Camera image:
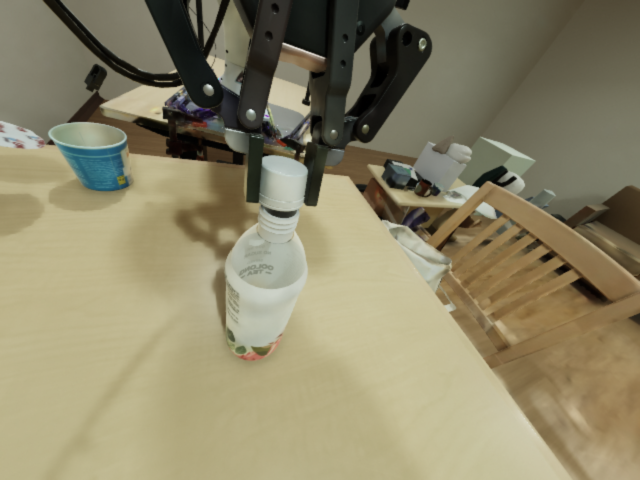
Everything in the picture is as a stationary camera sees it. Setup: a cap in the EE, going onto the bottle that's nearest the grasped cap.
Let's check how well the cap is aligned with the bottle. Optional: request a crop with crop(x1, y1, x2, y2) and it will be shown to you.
crop(220, 160, 320, 260)
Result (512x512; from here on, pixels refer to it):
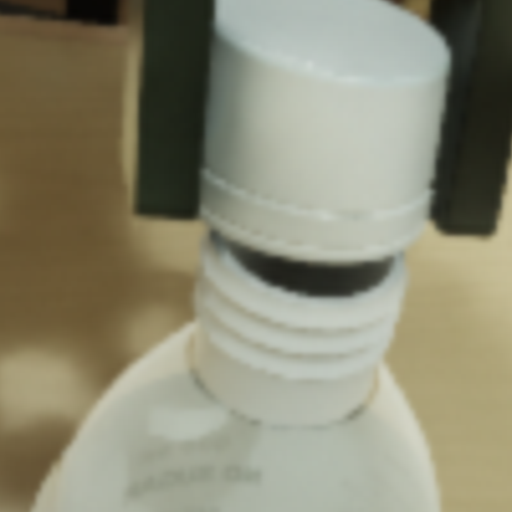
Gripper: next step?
Swing the cap's top 6° towards the camera, pivoting on its leading end. Move the cap 2 mm right and 7 mm towards the camera. Then push it straight on.
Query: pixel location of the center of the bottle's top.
(310, 242)
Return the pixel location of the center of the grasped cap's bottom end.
(302, 195)
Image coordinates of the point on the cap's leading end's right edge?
(425, 221)
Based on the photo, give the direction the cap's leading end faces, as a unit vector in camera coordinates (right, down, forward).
[-0.26, 0.77, 0.59]
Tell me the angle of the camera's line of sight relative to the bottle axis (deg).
54°
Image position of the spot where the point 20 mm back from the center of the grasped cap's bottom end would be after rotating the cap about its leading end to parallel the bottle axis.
(329, 57)
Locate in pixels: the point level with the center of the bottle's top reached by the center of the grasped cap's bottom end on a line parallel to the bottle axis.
(300, 209)
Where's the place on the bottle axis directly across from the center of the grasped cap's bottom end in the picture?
(312, 229)
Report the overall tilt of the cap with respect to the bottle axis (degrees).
6°
